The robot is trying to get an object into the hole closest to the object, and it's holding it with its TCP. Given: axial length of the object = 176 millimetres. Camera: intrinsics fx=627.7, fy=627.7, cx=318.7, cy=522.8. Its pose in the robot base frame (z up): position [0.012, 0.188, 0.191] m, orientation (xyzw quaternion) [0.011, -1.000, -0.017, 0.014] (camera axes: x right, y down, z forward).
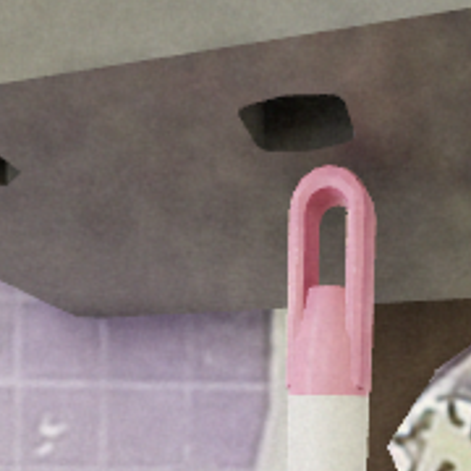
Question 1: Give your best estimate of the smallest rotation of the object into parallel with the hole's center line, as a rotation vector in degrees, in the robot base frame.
[8, 0, 0]
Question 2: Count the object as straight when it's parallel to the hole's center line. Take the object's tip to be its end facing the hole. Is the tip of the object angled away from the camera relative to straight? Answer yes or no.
no
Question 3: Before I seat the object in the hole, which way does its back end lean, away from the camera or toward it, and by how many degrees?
Away from the camera, by 8.1 degrees.
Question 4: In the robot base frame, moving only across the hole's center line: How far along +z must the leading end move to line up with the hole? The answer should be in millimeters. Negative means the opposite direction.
6
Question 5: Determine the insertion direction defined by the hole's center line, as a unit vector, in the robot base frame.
[0.00, -1.00, 0.00]
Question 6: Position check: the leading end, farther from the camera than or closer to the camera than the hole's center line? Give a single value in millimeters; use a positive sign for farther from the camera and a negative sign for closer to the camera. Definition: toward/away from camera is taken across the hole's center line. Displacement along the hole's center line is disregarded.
6
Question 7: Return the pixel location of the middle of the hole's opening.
x=298, y=125
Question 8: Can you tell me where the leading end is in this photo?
x=334, y=172
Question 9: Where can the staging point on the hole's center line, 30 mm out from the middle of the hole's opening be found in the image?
x=293, y=340
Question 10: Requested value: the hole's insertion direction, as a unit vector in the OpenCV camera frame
[0.02, -1.00, -0.03]
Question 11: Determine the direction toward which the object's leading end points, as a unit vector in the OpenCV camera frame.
[0.02, -0.98, -0.17]
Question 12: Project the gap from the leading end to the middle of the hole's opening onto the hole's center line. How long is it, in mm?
3 mm
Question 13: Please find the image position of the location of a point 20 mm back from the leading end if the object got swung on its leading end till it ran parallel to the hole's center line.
x=331, y=306
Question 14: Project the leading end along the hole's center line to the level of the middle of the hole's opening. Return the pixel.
x=334, y=150
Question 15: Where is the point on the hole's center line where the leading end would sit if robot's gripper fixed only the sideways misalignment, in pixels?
x=297, y=148
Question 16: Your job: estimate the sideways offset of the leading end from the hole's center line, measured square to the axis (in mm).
8
